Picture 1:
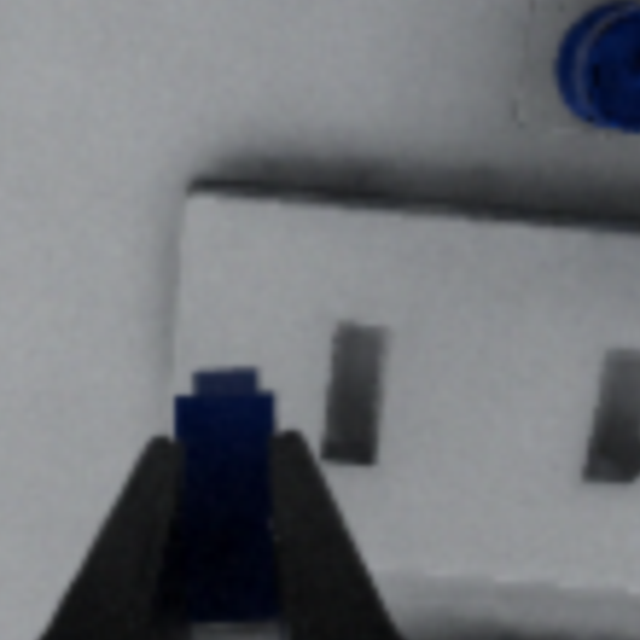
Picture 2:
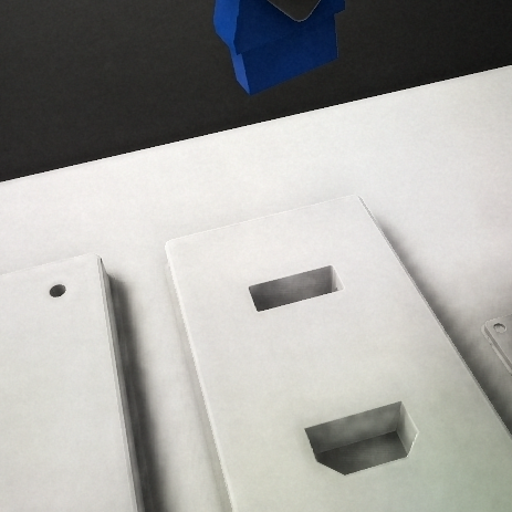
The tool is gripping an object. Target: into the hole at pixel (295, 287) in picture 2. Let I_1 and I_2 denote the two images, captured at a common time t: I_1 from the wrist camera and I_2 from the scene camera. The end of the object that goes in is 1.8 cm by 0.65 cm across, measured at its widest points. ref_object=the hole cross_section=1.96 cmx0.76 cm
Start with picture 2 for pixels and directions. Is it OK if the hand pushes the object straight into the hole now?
Not yet. Swing the object's tail end 6 deg to the right and 4 deg away from the viewer, pivoting on its leading end. Turn it 8 deg clockwise, as seen from its tail end. Move the object 16.9 mm toward the viewer. Then guide it straight in.
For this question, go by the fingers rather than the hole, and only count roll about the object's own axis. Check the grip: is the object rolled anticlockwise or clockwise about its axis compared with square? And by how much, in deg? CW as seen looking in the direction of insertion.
0 deg
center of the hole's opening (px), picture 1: (356, 395)
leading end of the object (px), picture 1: (231, 450)
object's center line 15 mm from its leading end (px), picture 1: (231, 517)
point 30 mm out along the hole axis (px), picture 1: (372, 467)
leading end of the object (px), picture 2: (287, 69)
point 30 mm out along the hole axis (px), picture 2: (292, 179)
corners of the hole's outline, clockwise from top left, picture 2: (247, 286), (332, 264), (345, 288), (257, 311)
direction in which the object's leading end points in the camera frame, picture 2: [0.20, 0.63, 0.75]
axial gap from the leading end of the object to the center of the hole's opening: 42.4 mm
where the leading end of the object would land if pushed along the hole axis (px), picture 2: (292, 233)
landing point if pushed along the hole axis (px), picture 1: (238, 350)
